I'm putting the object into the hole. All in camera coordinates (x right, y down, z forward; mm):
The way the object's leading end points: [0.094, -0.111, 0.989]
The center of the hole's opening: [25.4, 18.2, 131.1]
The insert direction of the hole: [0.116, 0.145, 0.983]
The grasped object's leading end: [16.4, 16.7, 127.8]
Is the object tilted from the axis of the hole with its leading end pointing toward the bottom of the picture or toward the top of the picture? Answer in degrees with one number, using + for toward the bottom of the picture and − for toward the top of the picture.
-15

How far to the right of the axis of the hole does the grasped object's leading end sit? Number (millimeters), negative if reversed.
-9

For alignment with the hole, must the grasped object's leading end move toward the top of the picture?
No

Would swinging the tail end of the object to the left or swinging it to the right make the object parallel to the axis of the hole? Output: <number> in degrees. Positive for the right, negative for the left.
-1
